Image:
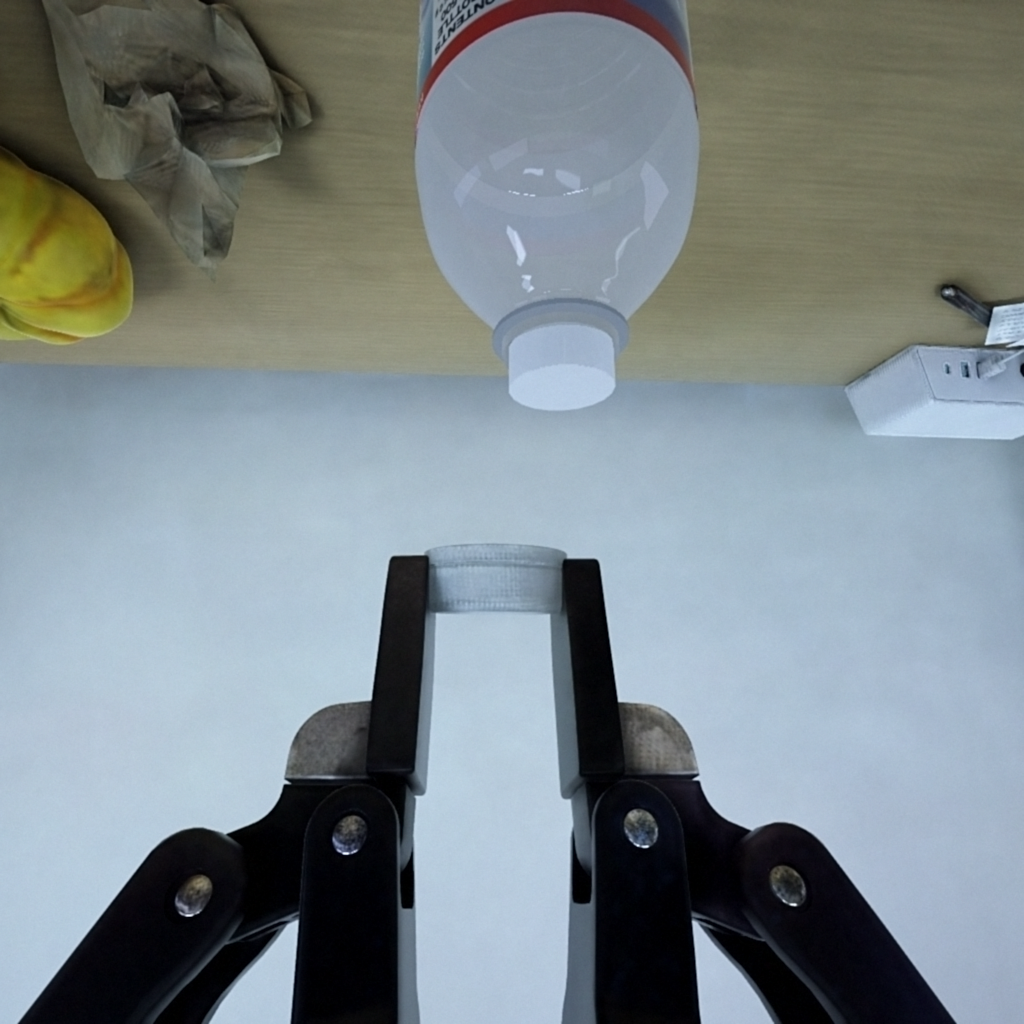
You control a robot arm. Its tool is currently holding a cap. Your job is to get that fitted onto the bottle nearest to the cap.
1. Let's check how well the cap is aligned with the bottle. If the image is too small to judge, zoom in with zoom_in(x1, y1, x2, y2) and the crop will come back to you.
zoom_in(310, 250, 770, 710)
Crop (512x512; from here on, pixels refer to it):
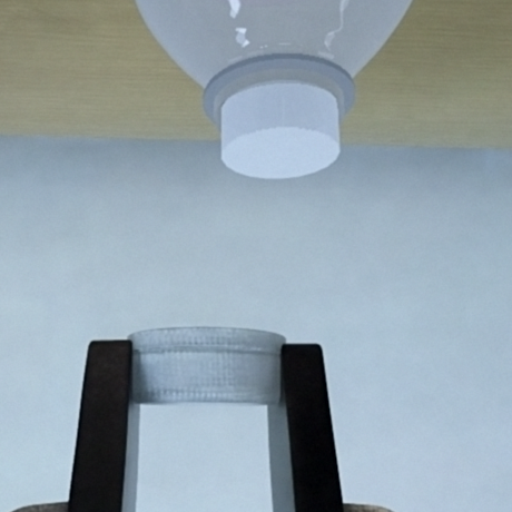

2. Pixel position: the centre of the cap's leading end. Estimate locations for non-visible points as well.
(206, 338)

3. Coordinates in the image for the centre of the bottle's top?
(280, 156)

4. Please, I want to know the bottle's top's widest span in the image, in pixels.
119 px

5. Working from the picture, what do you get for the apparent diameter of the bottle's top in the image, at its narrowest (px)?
52 px

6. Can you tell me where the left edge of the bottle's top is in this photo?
(220, 157)

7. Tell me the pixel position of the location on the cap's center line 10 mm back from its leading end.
(206, 395)

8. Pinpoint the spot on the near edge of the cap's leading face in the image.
(200, 326)

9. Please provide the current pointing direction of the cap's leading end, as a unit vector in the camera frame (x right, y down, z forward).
[0.00, -0.98, 0.21]

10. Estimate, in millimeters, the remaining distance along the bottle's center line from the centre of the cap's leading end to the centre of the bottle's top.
34.4 mm

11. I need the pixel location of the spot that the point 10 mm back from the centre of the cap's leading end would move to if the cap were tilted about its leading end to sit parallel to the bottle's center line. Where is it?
(207, 395)

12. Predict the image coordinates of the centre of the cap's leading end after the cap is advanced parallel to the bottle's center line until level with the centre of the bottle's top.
(206, 158)

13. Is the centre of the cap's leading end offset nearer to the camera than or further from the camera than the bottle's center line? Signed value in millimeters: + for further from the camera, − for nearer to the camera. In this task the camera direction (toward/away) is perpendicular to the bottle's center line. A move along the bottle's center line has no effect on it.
+0.3

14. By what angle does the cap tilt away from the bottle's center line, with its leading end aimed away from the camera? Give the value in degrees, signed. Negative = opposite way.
-1

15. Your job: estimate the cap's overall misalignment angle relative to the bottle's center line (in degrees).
1°
